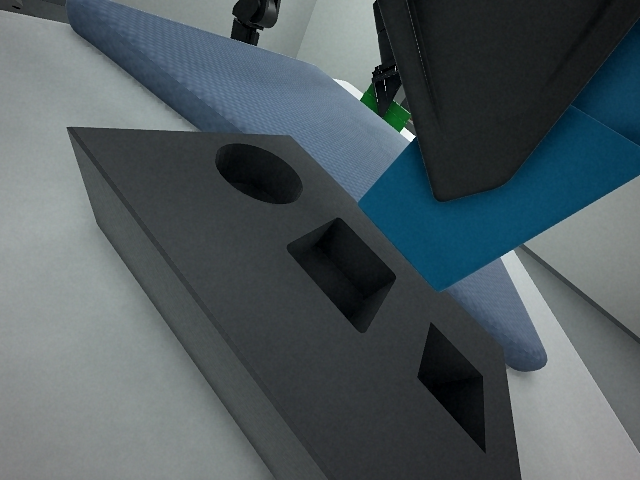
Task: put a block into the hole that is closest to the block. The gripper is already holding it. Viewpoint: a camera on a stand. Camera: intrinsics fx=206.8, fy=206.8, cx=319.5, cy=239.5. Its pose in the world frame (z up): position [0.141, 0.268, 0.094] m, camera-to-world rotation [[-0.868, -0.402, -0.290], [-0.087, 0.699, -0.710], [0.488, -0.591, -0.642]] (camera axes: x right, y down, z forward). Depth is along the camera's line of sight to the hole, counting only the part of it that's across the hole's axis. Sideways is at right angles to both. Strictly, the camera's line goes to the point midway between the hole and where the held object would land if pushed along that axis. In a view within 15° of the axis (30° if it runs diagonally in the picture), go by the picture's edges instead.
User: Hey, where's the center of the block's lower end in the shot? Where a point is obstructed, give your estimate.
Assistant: (409, 235)
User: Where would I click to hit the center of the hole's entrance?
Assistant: (348, 263)
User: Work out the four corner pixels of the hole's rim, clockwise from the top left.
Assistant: (283, 246), (339, 216), (397, 276), (362, 337)
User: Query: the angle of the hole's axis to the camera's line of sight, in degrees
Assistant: 51°
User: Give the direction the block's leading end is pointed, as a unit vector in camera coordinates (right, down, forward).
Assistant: [-0.52, 0.63, 0.57]
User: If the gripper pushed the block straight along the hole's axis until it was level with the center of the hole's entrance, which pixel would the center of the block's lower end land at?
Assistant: (364, 270)
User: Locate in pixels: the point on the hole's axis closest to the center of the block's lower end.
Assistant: (391, 225)
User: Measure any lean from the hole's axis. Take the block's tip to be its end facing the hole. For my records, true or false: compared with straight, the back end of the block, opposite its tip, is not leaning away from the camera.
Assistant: False
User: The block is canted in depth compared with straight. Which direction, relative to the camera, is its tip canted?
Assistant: Toward the camera
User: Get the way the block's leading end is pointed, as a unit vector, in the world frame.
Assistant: [0.04, 0.08, -1.00]
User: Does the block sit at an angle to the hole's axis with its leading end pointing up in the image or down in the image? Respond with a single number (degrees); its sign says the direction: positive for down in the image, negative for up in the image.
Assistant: 1
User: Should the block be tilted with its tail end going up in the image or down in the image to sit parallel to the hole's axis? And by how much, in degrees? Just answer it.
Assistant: down, 1°
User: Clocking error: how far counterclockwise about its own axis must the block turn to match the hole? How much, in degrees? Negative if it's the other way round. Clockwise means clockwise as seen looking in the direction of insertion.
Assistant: 9
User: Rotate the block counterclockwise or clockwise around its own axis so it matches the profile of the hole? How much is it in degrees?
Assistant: counterclockwise, 9°
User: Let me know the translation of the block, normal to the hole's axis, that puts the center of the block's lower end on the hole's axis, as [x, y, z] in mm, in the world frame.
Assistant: [7.9, 0.2, 0.0]
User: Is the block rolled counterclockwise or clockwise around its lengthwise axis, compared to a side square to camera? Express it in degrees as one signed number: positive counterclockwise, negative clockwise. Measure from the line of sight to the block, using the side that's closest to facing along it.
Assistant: -3
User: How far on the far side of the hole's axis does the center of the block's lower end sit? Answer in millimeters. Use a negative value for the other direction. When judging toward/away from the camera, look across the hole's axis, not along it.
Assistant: 5
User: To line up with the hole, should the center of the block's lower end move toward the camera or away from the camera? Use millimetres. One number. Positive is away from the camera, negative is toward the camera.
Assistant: -5
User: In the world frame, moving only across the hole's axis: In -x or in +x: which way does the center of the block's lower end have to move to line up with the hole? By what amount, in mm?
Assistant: +x, 8 mm
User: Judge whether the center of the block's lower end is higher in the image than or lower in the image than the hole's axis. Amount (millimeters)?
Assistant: lower, 6 mm
